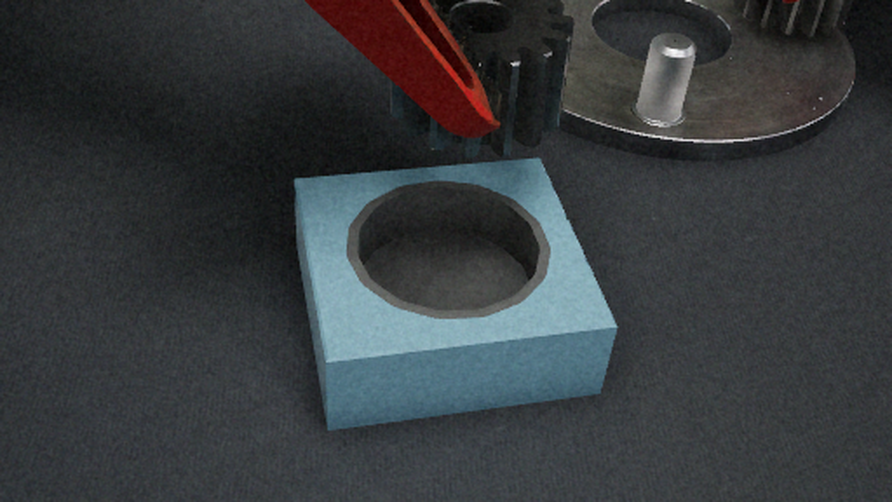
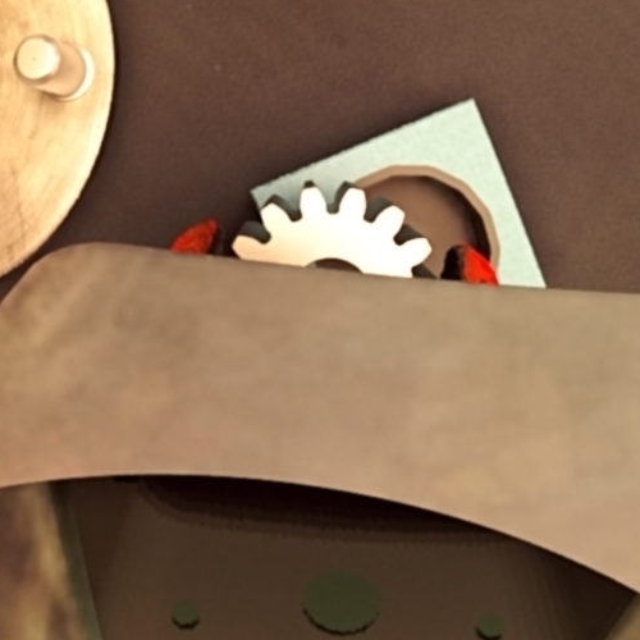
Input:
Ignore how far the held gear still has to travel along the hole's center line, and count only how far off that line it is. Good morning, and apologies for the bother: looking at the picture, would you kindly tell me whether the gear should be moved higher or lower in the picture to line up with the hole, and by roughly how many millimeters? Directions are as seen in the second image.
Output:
Lower, by 0.9 mm
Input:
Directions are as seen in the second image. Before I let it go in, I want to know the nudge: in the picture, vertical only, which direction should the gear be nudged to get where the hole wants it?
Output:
Down
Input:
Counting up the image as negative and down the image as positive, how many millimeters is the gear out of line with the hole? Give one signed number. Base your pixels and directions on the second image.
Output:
-0.9 mm
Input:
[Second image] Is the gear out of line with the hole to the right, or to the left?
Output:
left
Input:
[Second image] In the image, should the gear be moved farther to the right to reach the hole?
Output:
Yes
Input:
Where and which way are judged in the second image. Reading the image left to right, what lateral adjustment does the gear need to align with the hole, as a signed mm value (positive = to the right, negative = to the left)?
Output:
+23.3 mm
